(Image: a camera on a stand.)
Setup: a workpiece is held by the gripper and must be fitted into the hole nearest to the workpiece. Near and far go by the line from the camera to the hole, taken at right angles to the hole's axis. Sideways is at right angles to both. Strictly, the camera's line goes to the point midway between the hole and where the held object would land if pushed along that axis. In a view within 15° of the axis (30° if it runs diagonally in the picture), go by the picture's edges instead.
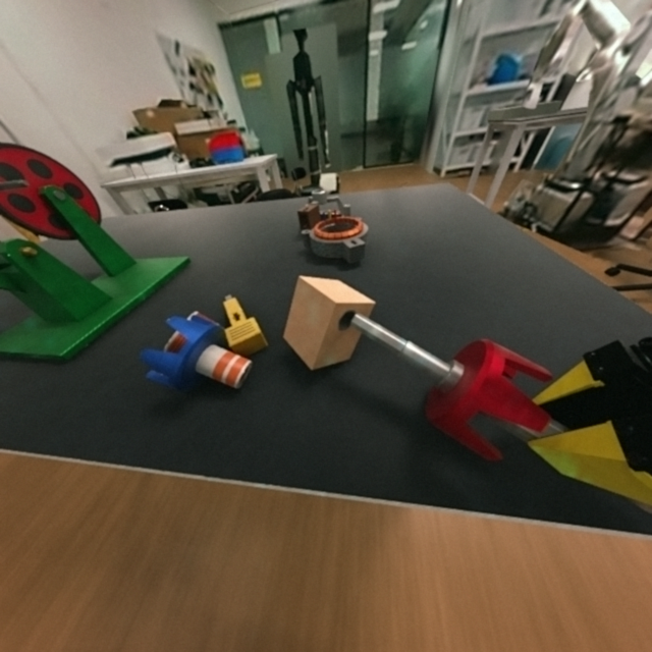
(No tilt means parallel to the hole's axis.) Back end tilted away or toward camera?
away

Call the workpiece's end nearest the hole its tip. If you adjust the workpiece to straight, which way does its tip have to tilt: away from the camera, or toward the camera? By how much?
Away from the camera, 19.6 degrees
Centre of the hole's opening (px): (347, 320)
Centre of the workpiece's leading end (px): (353, 319)
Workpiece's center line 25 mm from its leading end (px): (385, 338)
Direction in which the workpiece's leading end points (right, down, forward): [-0.80, -0.52, 0.31]
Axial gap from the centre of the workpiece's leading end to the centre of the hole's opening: 4.4 mm
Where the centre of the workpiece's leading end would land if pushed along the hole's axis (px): (349, 316)
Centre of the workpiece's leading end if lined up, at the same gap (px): (351, 323)
